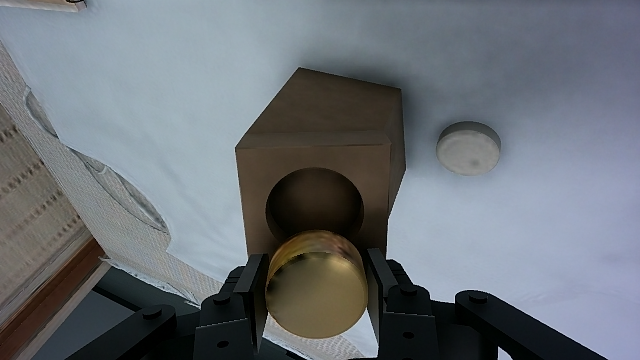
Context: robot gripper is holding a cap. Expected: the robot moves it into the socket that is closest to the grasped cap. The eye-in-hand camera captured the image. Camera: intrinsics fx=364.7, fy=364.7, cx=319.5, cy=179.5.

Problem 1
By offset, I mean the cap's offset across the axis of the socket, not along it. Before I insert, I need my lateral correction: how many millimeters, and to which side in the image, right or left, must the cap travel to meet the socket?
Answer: 1 mm, left
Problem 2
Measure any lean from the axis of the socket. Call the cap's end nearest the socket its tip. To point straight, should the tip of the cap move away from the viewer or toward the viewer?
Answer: toward
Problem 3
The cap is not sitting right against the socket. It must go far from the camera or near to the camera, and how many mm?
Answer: Near to the camera, by 25 mm.
